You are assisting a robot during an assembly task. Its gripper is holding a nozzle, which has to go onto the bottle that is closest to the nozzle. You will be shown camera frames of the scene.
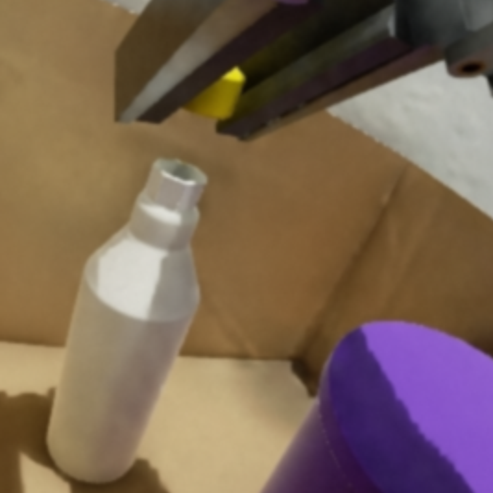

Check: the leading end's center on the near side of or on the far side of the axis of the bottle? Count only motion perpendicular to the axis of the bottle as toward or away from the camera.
far side

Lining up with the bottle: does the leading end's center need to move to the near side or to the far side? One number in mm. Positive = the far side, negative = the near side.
-3.7
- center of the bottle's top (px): [180, 170]
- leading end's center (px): [194, 104]
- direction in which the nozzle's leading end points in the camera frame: [-0.35, 0.82, 0.46]
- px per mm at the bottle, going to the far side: 1.3
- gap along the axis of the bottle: 17.5 mm
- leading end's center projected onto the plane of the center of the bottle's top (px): [174, 163]
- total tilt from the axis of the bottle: 0.5°
